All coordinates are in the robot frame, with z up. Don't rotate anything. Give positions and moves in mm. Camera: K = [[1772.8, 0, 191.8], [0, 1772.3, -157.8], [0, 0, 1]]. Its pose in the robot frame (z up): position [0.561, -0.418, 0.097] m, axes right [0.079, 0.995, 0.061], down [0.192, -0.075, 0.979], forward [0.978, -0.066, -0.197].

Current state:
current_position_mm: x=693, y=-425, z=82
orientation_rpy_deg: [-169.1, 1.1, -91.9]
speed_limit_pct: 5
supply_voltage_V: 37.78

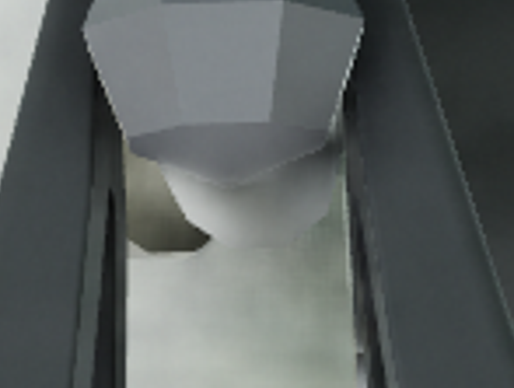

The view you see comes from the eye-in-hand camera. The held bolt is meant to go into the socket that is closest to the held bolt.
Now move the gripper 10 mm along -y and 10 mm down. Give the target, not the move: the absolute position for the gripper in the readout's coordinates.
x=693, y=-435, z=72
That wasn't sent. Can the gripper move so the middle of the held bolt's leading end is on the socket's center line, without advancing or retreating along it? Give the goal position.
x=693, y=-435, z=82
